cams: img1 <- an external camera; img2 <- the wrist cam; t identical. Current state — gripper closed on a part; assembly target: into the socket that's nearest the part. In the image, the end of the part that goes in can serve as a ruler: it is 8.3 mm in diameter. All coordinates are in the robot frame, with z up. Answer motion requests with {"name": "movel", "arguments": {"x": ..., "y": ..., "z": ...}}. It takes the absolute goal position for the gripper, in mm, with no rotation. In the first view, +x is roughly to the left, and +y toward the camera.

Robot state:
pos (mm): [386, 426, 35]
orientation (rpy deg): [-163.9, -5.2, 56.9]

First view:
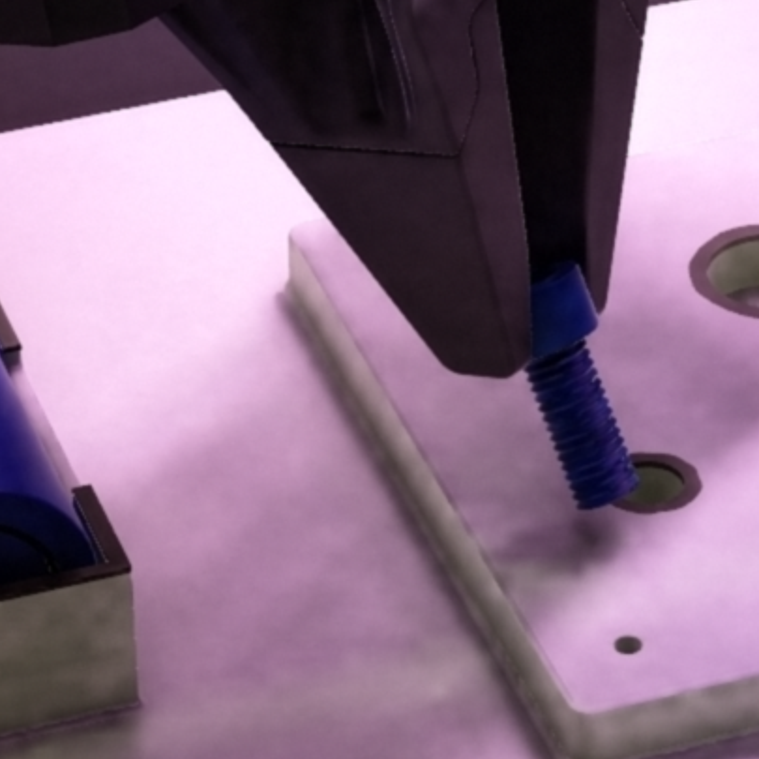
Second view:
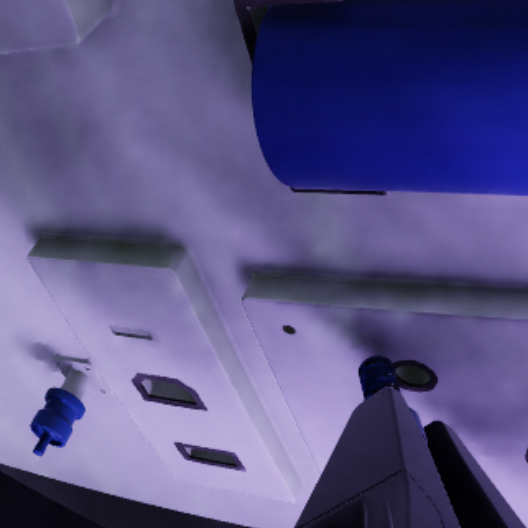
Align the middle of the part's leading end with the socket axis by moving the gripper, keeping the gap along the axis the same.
{"name": "movel", "arguments": {"x": 381, "y": 417, "z": 35}}
